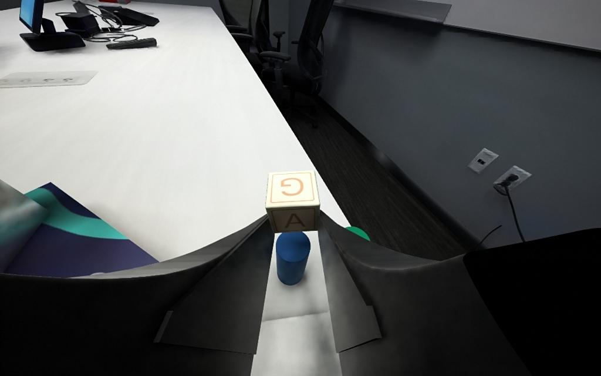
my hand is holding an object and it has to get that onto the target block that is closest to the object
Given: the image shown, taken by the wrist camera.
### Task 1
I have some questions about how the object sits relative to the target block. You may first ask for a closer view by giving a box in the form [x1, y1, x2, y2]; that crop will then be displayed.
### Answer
[220, 150, 360, 290]
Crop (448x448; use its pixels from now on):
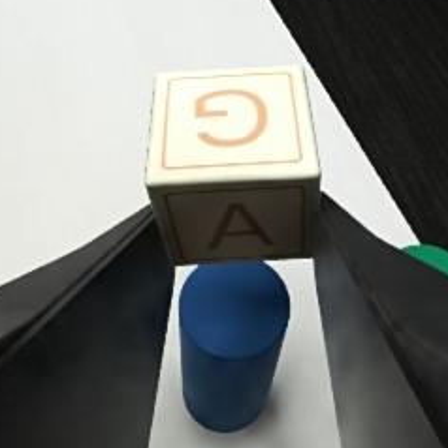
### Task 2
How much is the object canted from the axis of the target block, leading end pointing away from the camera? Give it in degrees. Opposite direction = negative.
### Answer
+1
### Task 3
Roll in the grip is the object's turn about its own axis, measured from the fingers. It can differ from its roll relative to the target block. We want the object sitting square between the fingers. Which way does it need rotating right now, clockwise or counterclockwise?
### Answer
It needs rotating clockwise, by 2°.
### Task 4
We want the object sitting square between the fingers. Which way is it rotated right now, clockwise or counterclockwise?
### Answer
Right now it's rotated counterclockwise, by 2°.
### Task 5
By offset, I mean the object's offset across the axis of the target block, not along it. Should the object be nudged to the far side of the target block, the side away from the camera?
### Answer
No
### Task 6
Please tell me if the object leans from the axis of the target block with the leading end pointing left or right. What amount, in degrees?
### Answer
right, 6°
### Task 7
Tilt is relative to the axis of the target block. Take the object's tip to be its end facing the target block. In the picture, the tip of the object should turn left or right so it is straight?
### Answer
left
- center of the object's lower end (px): (241, 207)
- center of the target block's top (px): (234, 302)
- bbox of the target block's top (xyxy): [178, 252, 291, 359]
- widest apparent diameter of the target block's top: 113 px
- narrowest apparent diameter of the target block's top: 105 px
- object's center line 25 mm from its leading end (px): (235, 132)
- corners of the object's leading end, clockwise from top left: (174, 162), (302, 154), (317, 260), (169, 269)
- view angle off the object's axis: 34°
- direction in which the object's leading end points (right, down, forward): [0.02, 0.67, 0.74]
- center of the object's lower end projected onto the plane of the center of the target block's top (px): (234, 280)
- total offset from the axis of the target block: 6.1 mm
